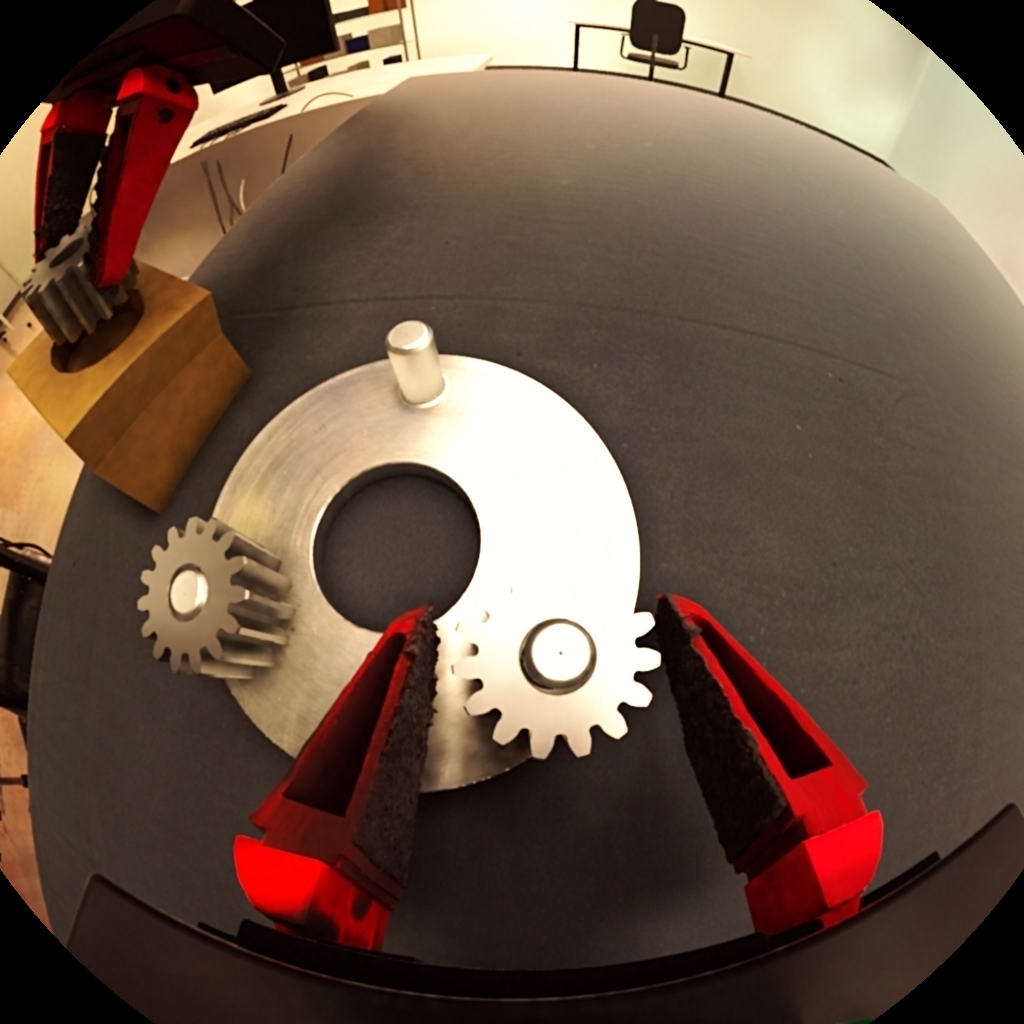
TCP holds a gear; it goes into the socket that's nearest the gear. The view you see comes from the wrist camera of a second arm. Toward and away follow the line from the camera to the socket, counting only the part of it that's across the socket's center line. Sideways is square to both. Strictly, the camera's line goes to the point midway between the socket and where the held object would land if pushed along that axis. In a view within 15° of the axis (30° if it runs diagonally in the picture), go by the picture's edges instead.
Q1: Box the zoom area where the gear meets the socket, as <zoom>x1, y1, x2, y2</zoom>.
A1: <zoom>10, 240, 200, 430</zoom>
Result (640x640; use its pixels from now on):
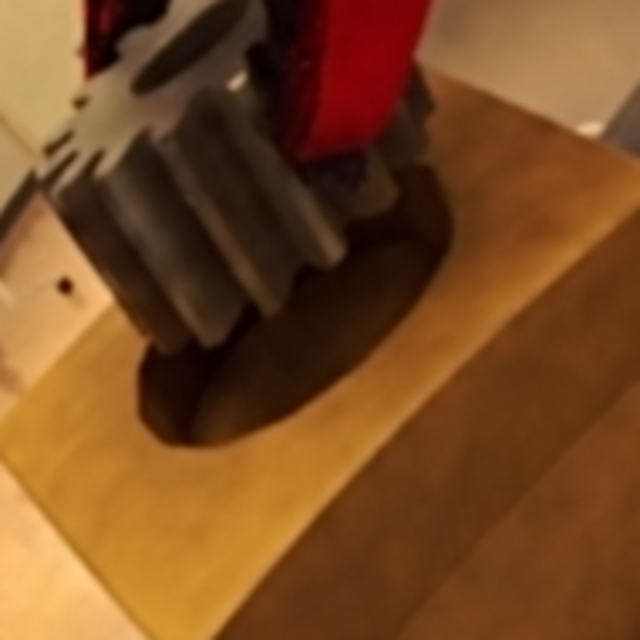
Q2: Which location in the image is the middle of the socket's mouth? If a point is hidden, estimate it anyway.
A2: [289, 292]
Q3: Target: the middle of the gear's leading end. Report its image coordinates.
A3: [283, 209]
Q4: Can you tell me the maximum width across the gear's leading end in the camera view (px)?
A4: 373
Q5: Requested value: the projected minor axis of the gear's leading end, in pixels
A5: 139
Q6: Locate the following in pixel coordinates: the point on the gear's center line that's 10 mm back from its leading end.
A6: [246, 146]
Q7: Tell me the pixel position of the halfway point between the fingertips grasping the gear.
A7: [241, 168]
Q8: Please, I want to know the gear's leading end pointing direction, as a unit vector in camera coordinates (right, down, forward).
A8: [-0.19, 0.38, 0.91]
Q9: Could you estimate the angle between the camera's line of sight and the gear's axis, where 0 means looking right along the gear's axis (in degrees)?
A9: 65.1
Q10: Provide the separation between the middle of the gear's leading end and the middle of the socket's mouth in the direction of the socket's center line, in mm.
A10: 5
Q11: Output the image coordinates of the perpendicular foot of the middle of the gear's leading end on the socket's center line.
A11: [272, 257]
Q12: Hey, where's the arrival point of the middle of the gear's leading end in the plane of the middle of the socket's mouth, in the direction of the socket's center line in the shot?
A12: [299, 244]
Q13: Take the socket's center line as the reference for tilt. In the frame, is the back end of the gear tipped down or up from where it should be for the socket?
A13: down
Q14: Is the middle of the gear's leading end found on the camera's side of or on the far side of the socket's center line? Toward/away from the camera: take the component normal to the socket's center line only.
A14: Far side
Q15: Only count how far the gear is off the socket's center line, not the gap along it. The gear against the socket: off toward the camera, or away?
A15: away
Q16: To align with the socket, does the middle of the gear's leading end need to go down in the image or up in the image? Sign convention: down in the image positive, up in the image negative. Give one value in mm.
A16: +3
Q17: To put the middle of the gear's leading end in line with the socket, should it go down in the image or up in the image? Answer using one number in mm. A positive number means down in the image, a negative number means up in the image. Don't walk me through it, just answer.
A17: +3
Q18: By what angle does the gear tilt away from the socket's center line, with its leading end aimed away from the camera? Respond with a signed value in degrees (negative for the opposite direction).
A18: -3.4
